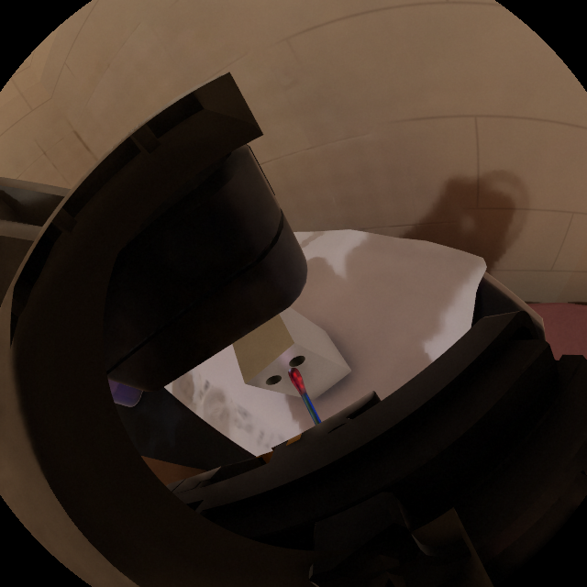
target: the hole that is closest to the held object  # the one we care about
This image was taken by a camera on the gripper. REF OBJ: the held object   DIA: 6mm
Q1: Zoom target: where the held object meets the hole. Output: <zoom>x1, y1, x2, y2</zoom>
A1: <zoom>230, 320, 330, 420</zoom>
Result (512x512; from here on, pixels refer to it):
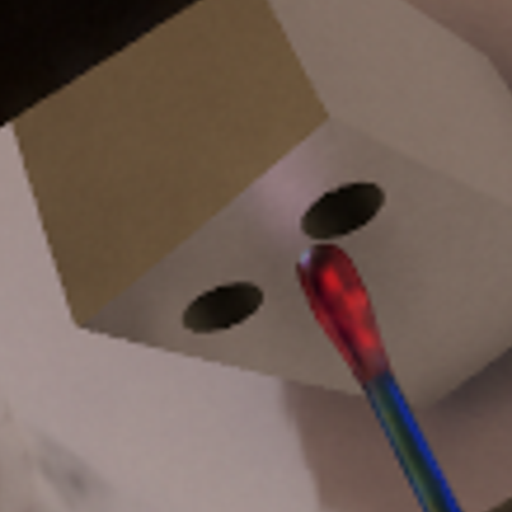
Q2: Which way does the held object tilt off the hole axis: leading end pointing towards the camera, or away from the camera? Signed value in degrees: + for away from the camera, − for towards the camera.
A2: +1.2
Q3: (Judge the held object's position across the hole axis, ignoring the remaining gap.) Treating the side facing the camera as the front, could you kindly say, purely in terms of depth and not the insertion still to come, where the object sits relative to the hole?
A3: Behind it
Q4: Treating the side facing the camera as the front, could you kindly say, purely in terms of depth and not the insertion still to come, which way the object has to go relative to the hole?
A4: Toward the front
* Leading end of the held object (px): [314, 248]
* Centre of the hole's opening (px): [343, 211]
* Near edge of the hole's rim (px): [332, 189]
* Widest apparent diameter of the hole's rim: 90 px
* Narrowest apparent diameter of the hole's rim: 46 px
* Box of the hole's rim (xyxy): [301, 182, 384, 239]
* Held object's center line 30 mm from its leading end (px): [428, 483]
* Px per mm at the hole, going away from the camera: 4.8
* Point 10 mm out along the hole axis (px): [381, 284]
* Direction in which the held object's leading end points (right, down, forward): [-0.37, -0.58, 0.72]
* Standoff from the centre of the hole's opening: 1.2 mm
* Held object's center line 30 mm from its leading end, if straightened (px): [433, 483]
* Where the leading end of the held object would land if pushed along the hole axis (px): [310, 240]
